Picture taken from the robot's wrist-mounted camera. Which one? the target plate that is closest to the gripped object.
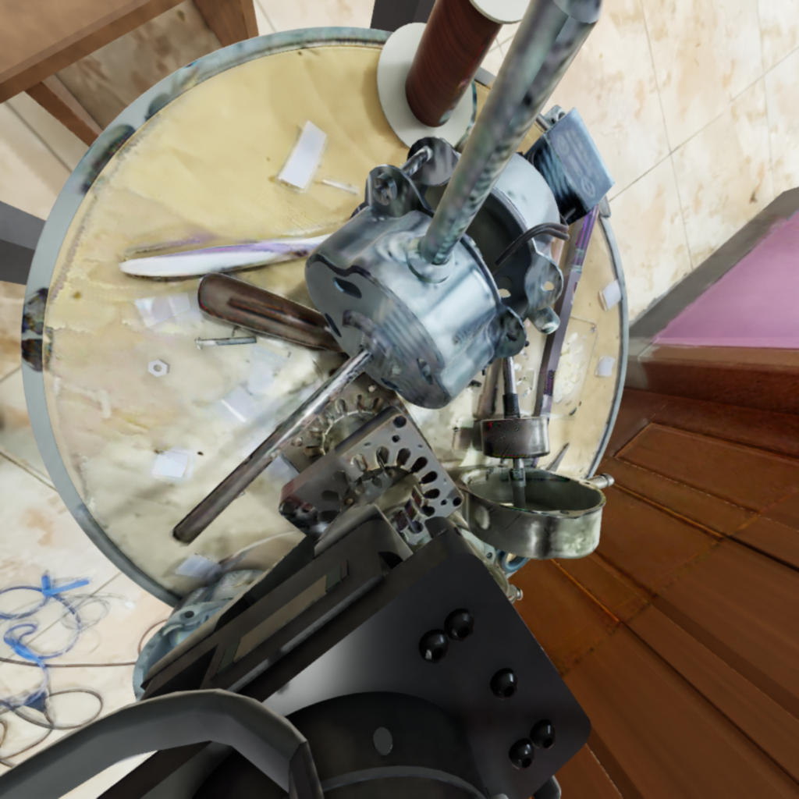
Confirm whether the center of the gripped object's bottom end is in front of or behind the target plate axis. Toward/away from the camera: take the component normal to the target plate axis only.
Behind
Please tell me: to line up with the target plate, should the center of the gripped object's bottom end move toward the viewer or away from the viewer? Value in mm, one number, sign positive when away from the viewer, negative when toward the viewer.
-19.2
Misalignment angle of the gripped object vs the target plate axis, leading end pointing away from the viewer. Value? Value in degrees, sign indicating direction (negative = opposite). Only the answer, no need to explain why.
-5
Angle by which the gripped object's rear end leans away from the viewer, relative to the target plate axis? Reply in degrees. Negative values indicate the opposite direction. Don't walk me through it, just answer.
5
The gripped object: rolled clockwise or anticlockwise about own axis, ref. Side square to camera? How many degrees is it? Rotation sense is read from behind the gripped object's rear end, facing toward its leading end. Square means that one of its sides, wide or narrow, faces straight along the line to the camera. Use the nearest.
16 degrees anticlockwise
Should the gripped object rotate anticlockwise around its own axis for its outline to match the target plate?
No
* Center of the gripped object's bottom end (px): [376, 490]
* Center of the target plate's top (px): [360, 446]
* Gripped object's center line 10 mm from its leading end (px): [381, 501]
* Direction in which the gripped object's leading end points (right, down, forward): [-0.32, -0.29, 0.90]
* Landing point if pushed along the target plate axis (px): [369, 473]
